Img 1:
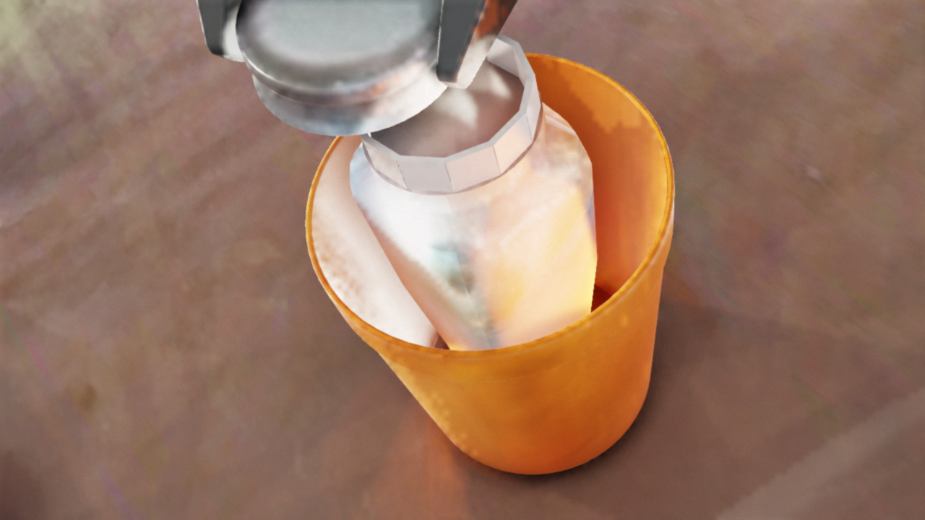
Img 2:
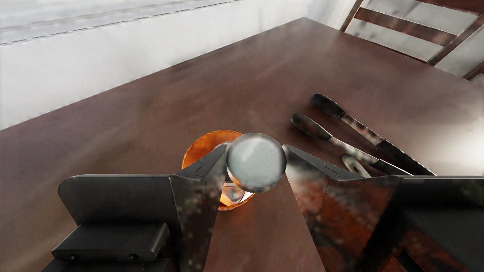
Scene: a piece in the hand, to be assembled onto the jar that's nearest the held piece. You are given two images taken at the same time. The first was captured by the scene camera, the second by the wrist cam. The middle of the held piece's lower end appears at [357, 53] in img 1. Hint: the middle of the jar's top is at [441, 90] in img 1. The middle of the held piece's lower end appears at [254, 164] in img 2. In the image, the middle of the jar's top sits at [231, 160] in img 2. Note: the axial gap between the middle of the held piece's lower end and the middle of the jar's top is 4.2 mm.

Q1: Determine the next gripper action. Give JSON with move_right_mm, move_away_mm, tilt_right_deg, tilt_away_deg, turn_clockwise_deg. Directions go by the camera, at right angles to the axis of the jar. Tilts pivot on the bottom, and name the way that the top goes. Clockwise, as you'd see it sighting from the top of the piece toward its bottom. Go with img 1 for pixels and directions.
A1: {"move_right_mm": 13.0, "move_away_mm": -12.9, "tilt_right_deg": -4, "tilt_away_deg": 2, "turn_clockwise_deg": 0}
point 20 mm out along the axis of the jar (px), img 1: [417, 13]
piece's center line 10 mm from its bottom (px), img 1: [346, 15]
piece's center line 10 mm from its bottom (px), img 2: [256, 158]
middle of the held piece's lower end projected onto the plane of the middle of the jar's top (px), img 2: [253, 166]
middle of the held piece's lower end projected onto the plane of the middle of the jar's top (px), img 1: [363, 68]
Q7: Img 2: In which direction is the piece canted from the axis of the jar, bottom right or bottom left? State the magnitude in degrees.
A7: right, 4°
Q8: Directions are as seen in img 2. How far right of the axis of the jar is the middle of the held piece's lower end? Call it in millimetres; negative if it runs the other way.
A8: 18
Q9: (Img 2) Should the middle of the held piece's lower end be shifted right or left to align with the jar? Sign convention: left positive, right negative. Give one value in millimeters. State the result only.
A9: 18
